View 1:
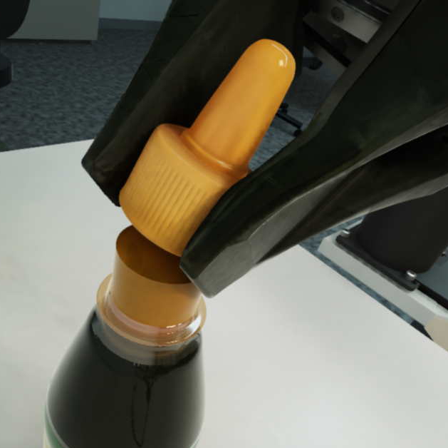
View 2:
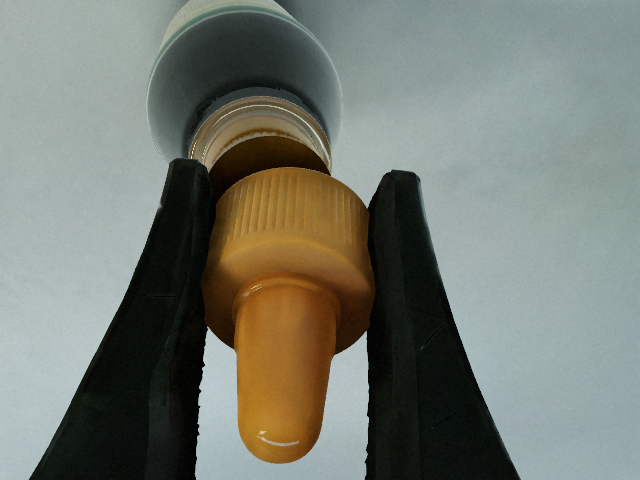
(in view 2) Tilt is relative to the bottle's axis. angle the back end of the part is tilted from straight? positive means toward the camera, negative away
-12°

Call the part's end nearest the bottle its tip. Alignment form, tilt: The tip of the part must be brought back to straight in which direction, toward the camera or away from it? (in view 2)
The tip must be brought back 12° away from the camera.

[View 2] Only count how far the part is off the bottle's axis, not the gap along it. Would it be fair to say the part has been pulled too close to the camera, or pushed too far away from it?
pushed

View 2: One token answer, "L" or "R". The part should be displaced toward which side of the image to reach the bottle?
L

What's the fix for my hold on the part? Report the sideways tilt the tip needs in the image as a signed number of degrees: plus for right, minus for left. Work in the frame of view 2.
-12°

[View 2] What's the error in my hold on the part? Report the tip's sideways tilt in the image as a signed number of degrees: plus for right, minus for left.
12°
